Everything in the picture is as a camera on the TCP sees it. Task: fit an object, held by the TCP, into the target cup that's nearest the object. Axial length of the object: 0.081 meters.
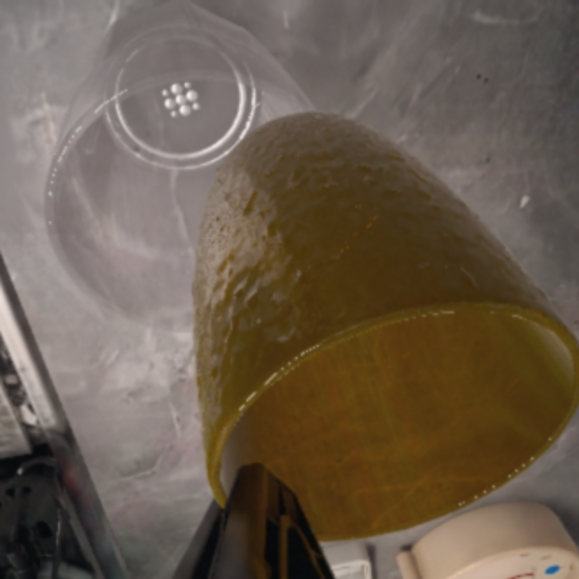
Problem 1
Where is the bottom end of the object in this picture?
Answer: [300, 192]

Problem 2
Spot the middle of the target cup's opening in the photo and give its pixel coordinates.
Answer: [203, 219]

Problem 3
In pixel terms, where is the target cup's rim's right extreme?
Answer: [340, 179]

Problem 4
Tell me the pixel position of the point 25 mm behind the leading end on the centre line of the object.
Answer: [324, 252]

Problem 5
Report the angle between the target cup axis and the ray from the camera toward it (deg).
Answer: 32.3°

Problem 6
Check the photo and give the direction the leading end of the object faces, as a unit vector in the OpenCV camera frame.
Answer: [-0.22, -0.70, 0.68]

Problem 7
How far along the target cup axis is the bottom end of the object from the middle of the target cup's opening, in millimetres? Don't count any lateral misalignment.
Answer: 7 mm

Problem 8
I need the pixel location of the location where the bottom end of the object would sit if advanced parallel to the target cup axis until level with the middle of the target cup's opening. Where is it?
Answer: [295, 179]

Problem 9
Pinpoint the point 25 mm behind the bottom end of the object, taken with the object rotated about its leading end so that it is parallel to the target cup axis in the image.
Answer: [321, 245]

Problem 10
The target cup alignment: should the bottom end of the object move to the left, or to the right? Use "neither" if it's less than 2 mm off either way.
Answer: left

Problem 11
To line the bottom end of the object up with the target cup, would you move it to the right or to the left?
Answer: left

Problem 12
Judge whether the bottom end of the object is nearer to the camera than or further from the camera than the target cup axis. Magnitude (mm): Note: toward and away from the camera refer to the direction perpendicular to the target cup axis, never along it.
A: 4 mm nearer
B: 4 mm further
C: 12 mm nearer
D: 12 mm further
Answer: A

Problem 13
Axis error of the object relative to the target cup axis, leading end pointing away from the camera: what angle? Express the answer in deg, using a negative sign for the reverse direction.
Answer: -5.9

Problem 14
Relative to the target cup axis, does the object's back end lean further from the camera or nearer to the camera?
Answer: further

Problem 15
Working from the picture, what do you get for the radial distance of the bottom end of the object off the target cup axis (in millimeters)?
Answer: 28 mm
